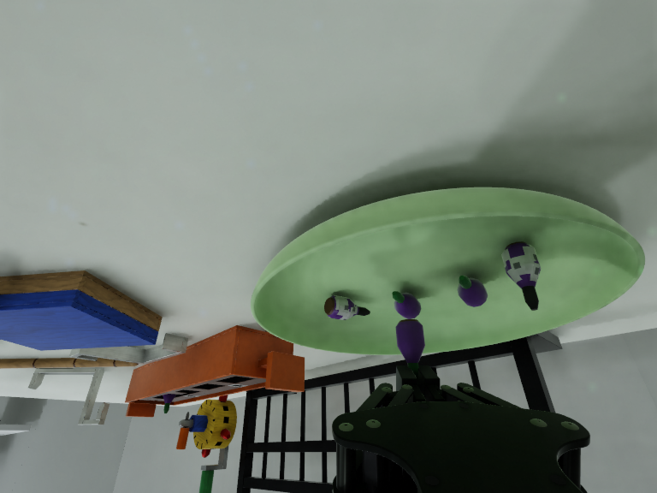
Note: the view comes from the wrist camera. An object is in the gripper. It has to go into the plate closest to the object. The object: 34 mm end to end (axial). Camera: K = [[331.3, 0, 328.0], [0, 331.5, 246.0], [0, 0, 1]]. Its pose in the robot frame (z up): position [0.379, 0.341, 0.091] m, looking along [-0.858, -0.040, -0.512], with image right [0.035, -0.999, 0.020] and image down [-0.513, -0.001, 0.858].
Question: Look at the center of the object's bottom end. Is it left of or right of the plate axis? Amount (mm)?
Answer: left, 10 mm

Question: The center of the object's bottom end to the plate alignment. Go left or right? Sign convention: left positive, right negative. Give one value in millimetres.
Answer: -10

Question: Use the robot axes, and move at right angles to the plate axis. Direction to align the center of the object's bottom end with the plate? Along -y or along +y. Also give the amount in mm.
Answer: -y, 9 mm

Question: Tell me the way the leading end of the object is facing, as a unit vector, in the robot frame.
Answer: [0.14, -0.01, -0.99]

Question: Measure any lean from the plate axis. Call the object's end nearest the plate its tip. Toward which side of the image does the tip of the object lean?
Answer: Right

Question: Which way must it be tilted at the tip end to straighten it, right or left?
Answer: left

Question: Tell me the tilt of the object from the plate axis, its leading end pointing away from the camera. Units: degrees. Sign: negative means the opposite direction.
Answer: -7.3

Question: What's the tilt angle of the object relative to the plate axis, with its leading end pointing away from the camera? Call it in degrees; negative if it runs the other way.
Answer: -7.3

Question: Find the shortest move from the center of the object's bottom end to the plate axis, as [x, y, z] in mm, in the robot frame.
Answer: [3.9, -9.0, 0.0]

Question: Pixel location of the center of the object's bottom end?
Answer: [408, 320]

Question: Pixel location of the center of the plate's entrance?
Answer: [425, 315]

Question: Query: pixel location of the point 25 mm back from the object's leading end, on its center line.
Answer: [413, 366]

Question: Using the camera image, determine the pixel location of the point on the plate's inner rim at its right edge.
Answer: [619, 294]

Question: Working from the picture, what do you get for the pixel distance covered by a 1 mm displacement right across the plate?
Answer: 1.8

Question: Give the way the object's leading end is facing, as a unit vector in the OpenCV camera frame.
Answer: [-0.01, -0.92, 0.39]

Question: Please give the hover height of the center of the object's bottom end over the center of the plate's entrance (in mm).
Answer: 2 mm

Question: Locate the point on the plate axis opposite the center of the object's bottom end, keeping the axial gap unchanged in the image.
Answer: [425, 318]

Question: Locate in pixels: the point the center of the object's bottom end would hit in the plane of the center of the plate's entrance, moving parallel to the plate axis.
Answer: [408, 317]
